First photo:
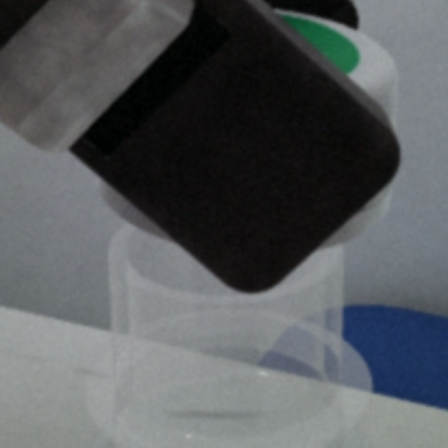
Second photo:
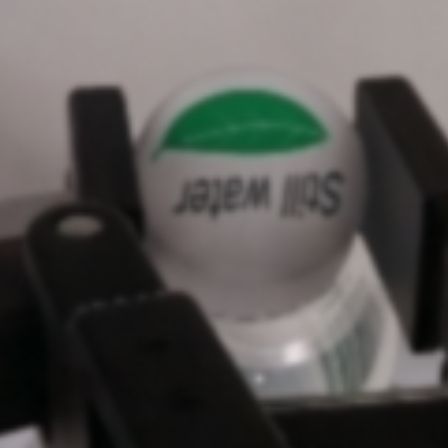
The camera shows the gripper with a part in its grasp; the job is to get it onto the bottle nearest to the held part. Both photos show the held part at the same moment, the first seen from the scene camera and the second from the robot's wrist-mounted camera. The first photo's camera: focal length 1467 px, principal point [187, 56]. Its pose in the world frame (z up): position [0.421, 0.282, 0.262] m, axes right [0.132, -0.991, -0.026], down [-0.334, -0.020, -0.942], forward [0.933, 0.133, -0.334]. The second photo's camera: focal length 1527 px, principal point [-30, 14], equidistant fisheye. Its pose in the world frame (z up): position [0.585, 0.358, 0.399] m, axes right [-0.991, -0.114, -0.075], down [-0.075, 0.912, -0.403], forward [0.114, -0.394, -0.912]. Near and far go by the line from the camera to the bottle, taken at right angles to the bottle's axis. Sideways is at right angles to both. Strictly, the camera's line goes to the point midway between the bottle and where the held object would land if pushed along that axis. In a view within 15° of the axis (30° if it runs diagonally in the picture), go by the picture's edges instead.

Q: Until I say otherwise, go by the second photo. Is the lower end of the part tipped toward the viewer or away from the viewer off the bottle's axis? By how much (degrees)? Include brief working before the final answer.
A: If it were straight, the part would be seen about 17° from end-on
It's seen about 22° from end-on
Its top leans 22 - 17 = 5° away from the viewer, so its lower end points toward the viewer
Answer: Toward, 5°

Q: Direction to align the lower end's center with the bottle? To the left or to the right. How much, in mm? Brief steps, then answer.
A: Lower end at [239, 214], bottle at [280, 234]
Gap along the axis ≈ 4.2 mm
Pushed straight on, it lands at [237, 222]
Its miss has a component of 45.3 px to the left
Scale that way ≈ 7.0 px/mm
Offset = 45.3 / 7.0 = 6.5 mm
Answer: Right, 6.5 mm
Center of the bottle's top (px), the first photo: [225, 245]
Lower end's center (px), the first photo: [242, 186]
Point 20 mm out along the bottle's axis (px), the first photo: [222, 71]
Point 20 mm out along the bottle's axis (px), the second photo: [298, 192]
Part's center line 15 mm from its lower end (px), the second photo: [251, 172]
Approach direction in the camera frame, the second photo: [0.07, 0.40, 0.91]
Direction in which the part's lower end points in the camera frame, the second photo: [0.06, 0.48, 0.88]
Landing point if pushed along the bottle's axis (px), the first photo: [243, 219]

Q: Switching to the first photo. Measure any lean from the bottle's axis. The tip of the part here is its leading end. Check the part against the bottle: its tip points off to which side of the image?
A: Left

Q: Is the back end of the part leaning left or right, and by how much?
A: Right, 5°
